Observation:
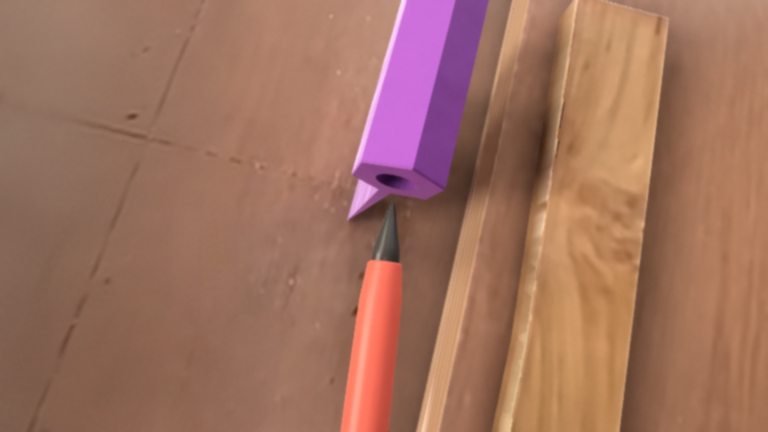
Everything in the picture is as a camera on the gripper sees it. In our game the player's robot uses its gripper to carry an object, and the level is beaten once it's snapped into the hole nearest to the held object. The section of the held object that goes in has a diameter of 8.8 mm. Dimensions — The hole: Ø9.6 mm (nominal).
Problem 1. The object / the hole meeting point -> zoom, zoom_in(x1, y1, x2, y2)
zoom_in(250, 110, 500, 360)
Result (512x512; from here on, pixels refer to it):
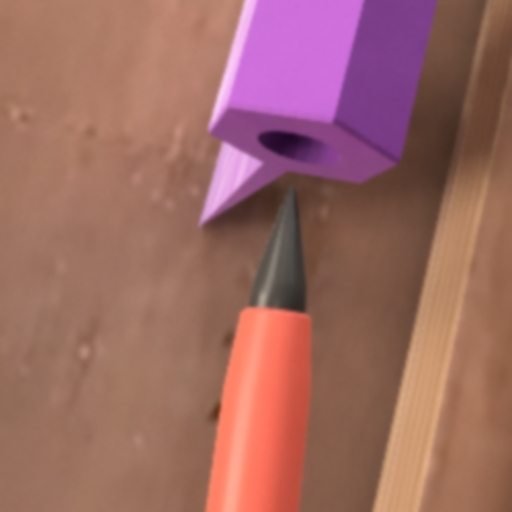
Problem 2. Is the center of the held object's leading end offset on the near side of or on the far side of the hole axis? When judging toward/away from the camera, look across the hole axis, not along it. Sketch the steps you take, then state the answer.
Leading end at (292, 186), hole at (299, 148)
Gap along the axis ≈ 5.0 mm
Pushed straight in, it lands at (303, 142)
Its miss has a component of 6.9 px to the near side
Scale that way ≈ 2.76 px/mm
Offset = 6.9 / 2.76 = 2.5 mm
Final answer: Near side
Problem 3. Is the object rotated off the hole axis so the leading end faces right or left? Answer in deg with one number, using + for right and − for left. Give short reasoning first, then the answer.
Leading end at (292, 186)
30 mm back along its center line: (256, 478)
If it were straight, that would be at (218, 470)
The difference has a component of 39.4 px right
At about 10.13 px/mm, that's 39.4 / 10.13 = 3.9 mm
Its back end leans asin(3.9 / 30) = 7° that way, so its leading end points left
Final answer: -7
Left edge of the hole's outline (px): (257, 137)
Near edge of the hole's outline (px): (302, 135)
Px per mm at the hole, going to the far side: 2.7
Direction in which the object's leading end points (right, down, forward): [0.12, -0.97, 0.22]
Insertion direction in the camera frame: [0.25, -0.95, 0.21]
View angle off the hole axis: 73°
